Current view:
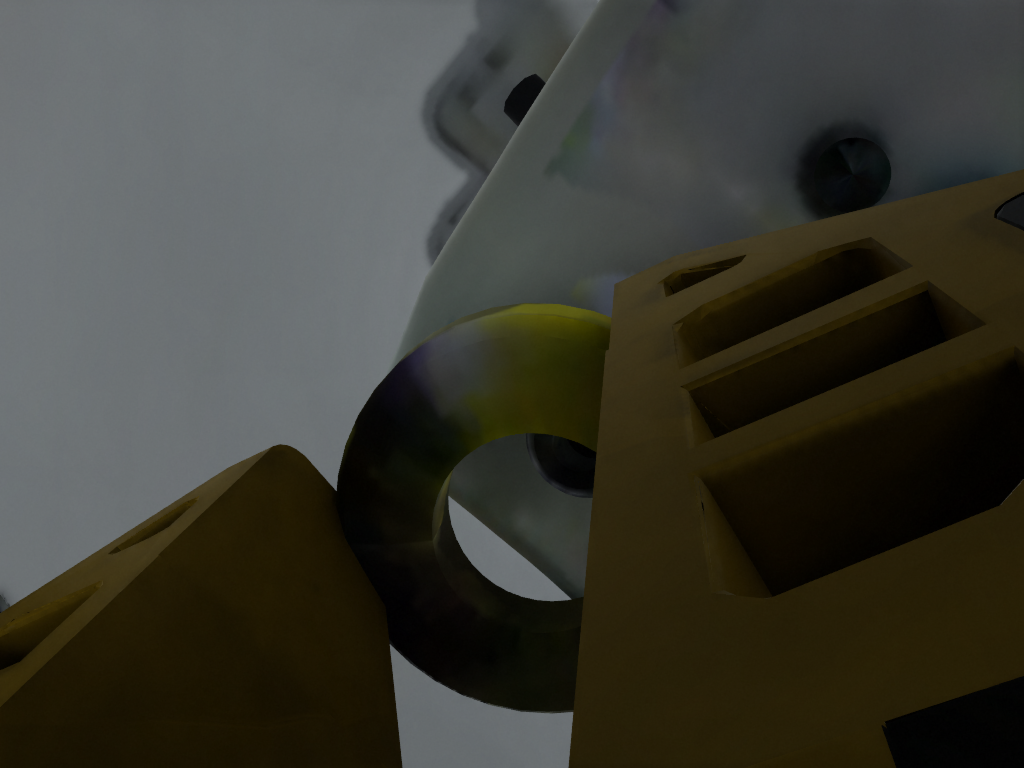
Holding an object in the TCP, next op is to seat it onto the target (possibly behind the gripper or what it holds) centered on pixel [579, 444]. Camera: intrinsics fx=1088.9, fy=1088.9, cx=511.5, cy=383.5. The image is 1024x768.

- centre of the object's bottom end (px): (541,507)
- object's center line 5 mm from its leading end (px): (534,533)
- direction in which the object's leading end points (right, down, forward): [0.14, -0.32, 0.94]
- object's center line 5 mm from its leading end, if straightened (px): (529,524)
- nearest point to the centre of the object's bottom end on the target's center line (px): (549,483)
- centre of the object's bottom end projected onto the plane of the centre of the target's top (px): (572,465)
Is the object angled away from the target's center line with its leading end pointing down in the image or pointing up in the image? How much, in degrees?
8.9° up
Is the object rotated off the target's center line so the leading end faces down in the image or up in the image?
up
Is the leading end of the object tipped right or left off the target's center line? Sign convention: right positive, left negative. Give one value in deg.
-4.9
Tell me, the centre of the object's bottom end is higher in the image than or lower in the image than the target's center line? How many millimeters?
2 mm lower
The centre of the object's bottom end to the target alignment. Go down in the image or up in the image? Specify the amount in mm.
2 mm up
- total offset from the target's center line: 2 mm
